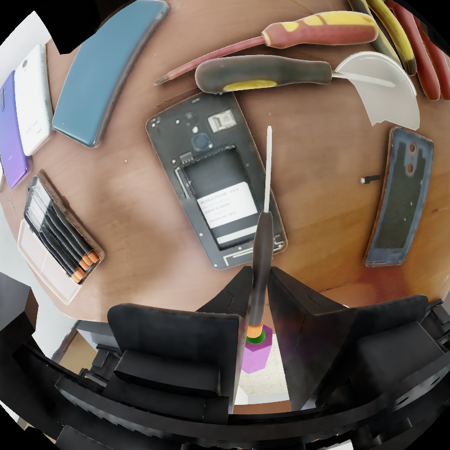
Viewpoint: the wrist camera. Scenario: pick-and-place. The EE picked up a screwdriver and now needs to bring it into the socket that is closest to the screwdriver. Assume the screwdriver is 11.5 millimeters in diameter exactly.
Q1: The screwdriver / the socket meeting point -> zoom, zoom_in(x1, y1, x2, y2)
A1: zoom_in(210, 290, 310, 390)
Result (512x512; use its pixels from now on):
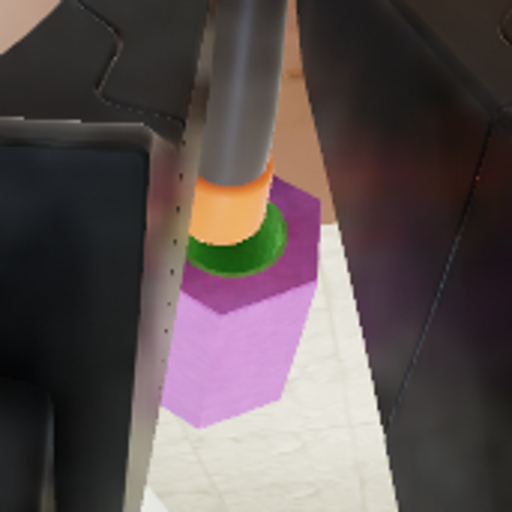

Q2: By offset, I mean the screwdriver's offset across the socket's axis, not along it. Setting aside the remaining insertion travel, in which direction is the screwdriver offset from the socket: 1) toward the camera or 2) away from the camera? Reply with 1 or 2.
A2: 1
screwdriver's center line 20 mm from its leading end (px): (234, 118)

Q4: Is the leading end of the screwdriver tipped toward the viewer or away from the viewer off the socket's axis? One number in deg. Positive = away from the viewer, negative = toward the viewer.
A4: -2

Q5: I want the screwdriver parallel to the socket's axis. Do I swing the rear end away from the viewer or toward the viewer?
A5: toward

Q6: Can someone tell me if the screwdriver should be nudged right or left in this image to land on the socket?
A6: It should be nudged right.
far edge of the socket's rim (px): (237, 192)
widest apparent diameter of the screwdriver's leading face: 87 px
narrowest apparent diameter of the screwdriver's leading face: 66 px

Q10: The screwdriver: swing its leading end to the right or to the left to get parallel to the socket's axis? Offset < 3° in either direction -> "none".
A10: none
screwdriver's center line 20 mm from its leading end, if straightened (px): (233, 121)
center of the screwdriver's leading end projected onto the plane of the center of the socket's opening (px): (215, 242)
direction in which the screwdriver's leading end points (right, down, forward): [0.00, 0.93, 0.38]
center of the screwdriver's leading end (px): (219, 215)
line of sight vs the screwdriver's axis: 37°
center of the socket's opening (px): (231, 231)
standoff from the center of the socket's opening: 6.8 mm
